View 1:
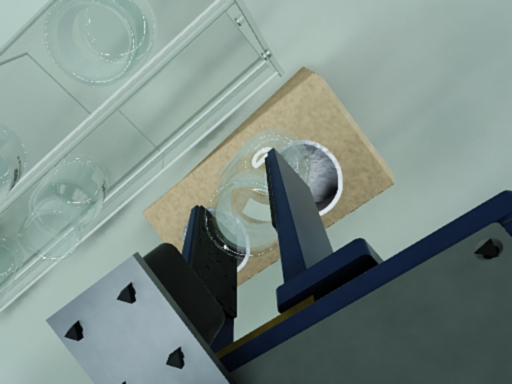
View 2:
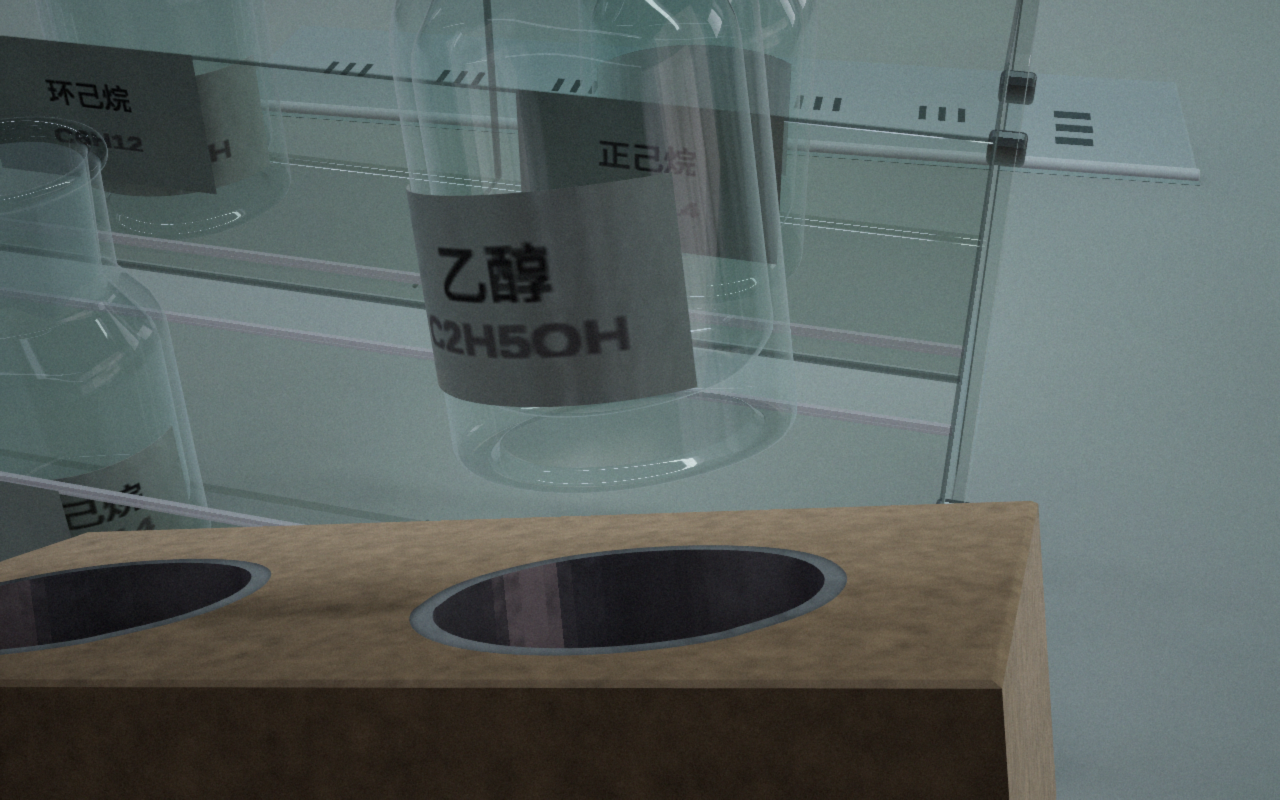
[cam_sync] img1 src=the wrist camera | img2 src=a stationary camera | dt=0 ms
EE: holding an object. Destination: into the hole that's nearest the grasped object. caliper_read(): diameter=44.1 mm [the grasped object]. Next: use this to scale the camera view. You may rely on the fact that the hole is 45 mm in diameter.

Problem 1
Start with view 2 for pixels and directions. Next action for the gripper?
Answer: Tilt the object's tail end 2° right and 9° away from the camera, pivoting on its leading end. Shift the object 1 mm left and 18 mm towards the camera. Then push it straight in.
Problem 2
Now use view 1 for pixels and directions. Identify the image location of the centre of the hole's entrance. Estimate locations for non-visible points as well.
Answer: [302, 180]
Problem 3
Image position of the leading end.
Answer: [274, 164]
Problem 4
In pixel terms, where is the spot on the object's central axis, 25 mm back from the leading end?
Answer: [268, 176]
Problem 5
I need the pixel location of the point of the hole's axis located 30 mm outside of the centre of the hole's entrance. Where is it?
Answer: [293, 189]
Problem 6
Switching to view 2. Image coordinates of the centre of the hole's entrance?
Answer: [630, 592]
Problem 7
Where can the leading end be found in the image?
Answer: [628, 438]
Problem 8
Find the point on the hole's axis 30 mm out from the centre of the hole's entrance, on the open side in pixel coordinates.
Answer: [606, 333]
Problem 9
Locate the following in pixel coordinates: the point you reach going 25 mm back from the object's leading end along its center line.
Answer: [602, 243]
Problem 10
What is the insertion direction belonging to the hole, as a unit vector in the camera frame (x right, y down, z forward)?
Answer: [0.09, 0.99, 0.11]
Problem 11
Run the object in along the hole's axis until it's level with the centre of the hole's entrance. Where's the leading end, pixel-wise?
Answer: [638, 558]
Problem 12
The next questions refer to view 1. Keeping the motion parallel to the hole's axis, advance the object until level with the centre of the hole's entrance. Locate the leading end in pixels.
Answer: [280, 161]
